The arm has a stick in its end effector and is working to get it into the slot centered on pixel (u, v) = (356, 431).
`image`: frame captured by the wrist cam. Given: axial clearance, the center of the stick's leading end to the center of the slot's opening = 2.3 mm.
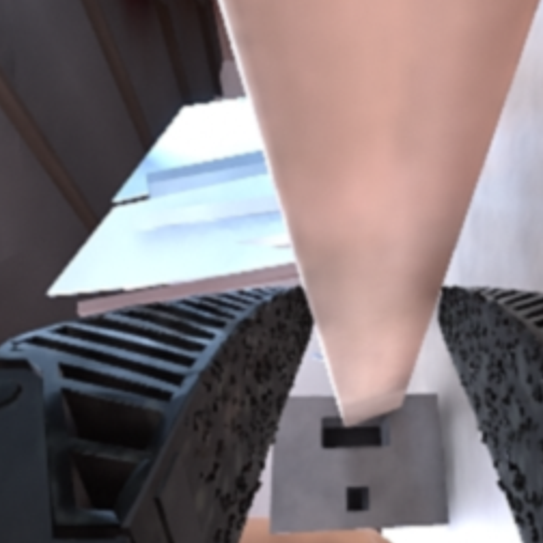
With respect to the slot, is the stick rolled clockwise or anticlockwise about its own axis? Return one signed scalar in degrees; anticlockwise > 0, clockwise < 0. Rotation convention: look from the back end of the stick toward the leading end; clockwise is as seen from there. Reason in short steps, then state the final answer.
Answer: Across its leading end, its midline runs from (341, 416) to (398, 396)
Matched to the slot, that would run from (340, 407) to (400, 404)
So it's rolled about 18° anticlockwise
So: +18
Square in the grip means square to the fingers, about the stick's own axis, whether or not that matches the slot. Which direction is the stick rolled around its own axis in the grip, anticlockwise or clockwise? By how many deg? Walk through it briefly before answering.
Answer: Across its leading end, its midline runs from (341, 416) to (398, 396)
Square in the fingers, that would run from (340, 406) to (400, 406)
So it's rolled about 20° anticlockwise
So: 20 deg anticlockwise
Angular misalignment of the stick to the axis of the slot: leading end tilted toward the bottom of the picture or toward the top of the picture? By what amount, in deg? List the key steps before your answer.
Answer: Leading end at (370, 406)
50 mm back along its center line: (370, 380)
If it were straight, that would be at (384, 379)
The difference has a component of 1.5 px toward the bottom of the picture
At about 2.76 px/mm, that's 1.5 / 2.76 = 0.5 mm
Its back end leans asin(0.5 / 50) = 1° that way, so its leading end points toward the top of the picture
So: 1 deg up
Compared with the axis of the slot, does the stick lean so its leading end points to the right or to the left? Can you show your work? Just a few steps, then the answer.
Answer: Leading end at (370, 406)
50 mm back along its center line: (370, 380)
If it were straight, that would be at (384, 379)
The difference has a component of 13.8 px to the left
At about 2.79 px/mm, that's 13.8 / 2.79 = 4.9 mm
Its back end leans asin(4.9 / 50) = 6° that way, so its leading end points to the right
So: Right
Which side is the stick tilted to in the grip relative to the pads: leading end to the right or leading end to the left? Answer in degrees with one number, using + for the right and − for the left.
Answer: 0
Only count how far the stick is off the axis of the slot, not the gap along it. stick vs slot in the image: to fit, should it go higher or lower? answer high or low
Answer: low
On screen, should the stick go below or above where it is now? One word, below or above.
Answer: below
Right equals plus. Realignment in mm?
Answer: -6.0 mm
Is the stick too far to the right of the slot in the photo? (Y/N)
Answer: Y
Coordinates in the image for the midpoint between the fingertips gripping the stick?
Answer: (376, 282)
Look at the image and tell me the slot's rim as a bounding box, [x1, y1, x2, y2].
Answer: [321, 415, 390, 448]
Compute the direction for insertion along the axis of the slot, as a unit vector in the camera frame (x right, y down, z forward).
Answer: [-0.11, 0.39, 0.91]
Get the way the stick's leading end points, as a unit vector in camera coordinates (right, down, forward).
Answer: [-0.01, 0.38, 0.92]
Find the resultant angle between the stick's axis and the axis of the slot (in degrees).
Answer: 6
